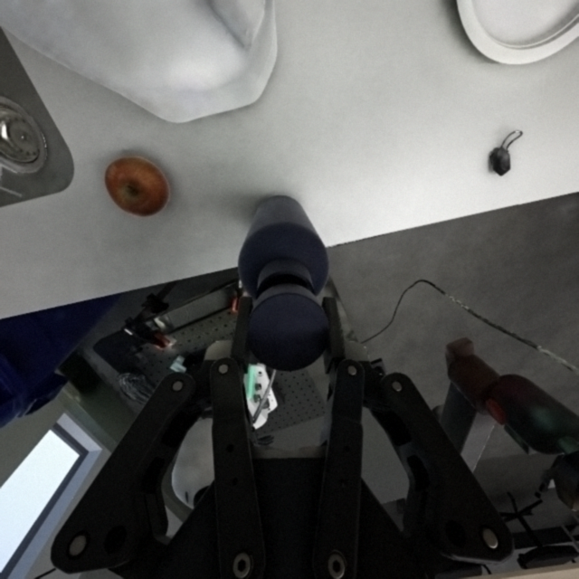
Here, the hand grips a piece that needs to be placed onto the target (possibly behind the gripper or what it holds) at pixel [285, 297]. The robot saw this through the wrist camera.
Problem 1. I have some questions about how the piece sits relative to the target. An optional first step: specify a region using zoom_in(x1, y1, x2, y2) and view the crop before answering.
zoom_in(210, 230, 350, 370)
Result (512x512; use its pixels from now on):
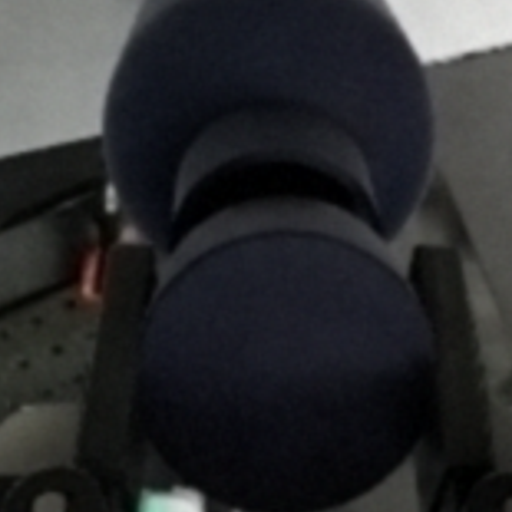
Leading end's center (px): (282, 319)
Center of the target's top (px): (276, 246)
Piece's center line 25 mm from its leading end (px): (285, 376)
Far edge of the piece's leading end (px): (290, 437)
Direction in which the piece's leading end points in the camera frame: [-0.03, -0.21, 0.98]
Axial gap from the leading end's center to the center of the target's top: 9 mm
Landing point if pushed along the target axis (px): (280, 288)
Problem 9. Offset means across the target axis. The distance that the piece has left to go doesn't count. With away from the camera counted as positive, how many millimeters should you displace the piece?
-9 mm
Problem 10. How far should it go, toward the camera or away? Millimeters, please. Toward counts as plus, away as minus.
+9 mm
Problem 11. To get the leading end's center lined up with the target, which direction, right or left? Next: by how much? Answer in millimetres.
0 mm
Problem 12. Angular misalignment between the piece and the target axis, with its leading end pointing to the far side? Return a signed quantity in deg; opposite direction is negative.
16
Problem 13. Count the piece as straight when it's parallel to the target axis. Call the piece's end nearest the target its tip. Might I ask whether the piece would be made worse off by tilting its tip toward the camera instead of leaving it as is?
No
